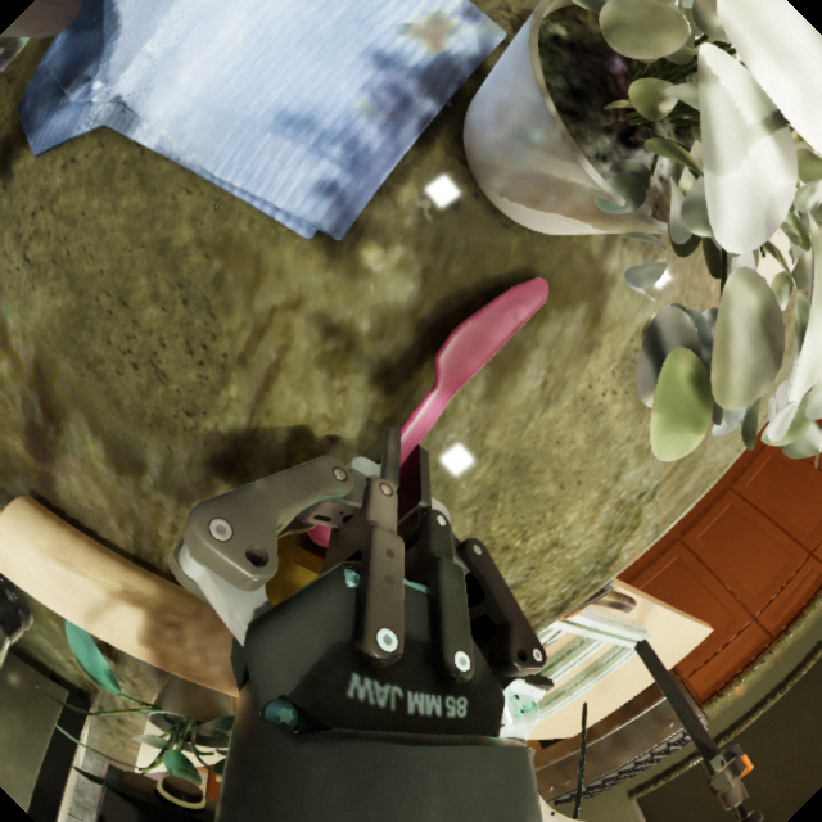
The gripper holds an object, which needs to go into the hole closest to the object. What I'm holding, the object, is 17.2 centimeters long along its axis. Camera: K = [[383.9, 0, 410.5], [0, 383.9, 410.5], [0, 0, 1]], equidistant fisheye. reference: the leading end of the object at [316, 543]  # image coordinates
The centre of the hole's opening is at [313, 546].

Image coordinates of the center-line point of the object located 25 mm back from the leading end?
[347, 506]
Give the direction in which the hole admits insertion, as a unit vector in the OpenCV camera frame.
[-0.61, 0.76, 0.21]
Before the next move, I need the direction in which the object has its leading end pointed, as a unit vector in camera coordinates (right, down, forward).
[-0.63, 0.77, -0.02]
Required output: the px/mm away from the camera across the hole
1.2
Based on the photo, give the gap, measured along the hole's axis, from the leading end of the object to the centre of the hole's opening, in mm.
2.3 mm
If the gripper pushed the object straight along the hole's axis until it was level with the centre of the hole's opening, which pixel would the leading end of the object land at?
[314, 546]
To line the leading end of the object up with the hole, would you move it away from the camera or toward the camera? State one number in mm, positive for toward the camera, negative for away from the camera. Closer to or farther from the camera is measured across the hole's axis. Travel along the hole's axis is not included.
+0.4
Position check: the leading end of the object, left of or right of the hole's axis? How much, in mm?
Right, 0.2 mm
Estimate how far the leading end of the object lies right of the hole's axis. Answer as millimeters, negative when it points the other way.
+0.2
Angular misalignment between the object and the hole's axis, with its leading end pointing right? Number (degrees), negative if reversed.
-0.4
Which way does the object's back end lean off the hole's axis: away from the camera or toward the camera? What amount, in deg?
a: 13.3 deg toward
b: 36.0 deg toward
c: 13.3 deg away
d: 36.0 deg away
c
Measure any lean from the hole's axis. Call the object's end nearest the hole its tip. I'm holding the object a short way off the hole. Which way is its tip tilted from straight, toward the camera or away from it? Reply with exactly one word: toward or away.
toward
